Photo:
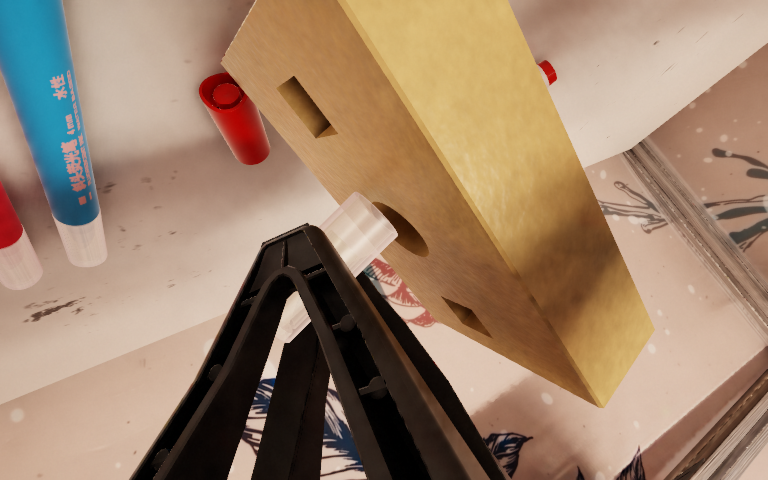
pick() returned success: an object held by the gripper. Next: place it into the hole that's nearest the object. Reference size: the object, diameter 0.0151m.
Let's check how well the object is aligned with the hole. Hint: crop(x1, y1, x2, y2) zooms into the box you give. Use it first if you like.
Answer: crop(220, 80, 480, 340)
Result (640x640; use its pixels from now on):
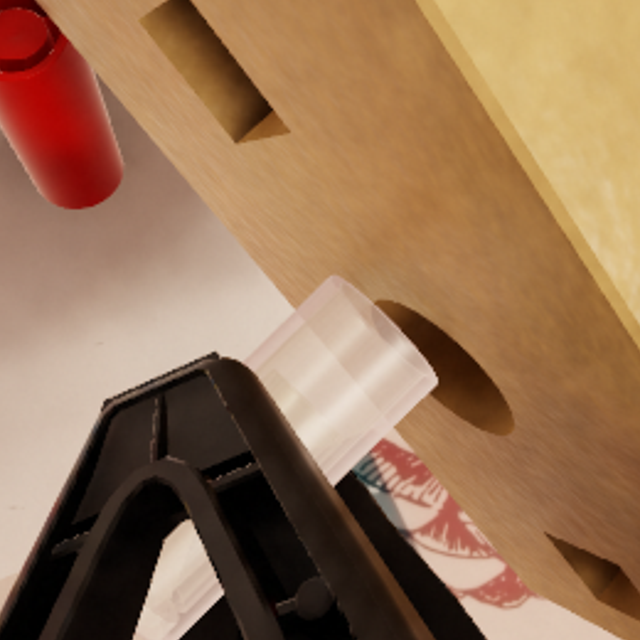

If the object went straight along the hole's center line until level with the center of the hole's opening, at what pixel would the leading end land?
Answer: (396, 317)

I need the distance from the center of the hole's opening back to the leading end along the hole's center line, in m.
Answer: 0.002 m

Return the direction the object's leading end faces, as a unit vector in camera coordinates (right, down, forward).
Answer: [0.70, -0.70, 0.10]

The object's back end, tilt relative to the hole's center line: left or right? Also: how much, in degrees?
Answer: Left, 1 deg

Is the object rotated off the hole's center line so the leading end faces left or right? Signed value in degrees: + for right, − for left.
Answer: 1

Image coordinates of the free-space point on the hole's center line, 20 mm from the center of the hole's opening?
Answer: (306, 512)

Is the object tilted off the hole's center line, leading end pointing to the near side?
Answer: Yes

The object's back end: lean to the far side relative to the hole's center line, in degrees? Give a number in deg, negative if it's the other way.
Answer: 9

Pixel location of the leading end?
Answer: (384, 329)

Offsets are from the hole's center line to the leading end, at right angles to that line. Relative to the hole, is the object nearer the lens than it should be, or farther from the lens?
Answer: Nearer

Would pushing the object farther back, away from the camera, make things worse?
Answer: No

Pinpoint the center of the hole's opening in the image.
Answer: (440, 369)
